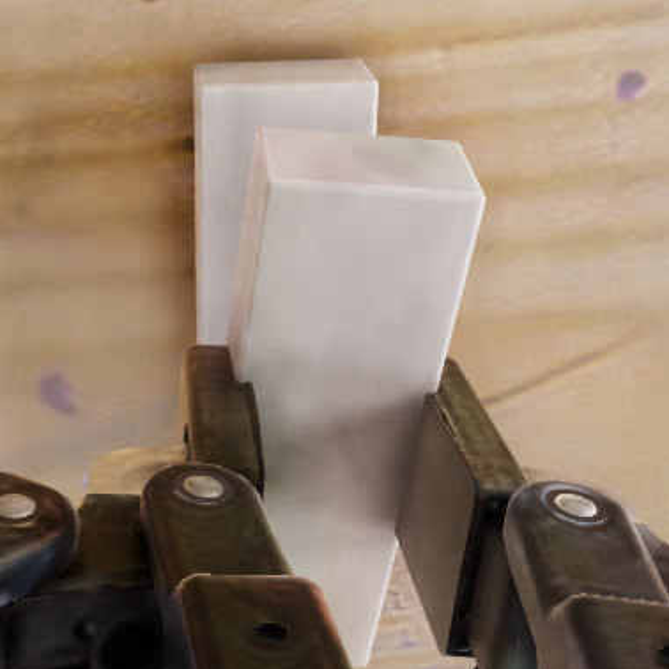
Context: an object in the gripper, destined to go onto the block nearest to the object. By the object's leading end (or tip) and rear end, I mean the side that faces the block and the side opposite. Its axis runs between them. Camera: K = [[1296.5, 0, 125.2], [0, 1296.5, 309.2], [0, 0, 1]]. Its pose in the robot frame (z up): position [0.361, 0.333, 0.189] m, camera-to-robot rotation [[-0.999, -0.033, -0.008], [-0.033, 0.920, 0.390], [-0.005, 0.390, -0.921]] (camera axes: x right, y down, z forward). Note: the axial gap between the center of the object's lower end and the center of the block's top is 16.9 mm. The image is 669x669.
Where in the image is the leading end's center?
[310, 386]

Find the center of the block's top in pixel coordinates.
[283, 336]

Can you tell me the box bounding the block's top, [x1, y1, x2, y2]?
[195, 80, 382, 556]

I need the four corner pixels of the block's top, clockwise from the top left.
[195, 85], [382, 80], [360, 553], [199, 556]

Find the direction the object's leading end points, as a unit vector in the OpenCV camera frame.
[0.01, -0.54, 0.84]

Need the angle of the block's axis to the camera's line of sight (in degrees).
25.0°

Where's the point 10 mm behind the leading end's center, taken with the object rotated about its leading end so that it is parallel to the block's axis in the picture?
[320, 421]

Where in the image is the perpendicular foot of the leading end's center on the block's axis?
[297, 388]

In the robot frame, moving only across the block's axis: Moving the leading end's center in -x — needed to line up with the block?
no

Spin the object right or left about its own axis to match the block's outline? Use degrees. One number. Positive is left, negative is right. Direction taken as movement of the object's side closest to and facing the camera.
6.2

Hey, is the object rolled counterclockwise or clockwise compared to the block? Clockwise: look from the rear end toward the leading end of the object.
clockwise

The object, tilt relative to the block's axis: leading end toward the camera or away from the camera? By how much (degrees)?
toward, 9.2°

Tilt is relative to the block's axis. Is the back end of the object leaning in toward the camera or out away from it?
away

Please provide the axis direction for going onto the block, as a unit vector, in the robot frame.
[0.00, 0.00, -1.00]

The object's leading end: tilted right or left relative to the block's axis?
right

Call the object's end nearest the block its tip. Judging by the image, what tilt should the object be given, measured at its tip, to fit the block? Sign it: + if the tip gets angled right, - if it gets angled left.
-2.9°

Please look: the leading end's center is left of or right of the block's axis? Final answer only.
right

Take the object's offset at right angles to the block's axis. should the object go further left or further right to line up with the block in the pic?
further left

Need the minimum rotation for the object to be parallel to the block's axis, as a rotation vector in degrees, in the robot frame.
[10, 0, 0]
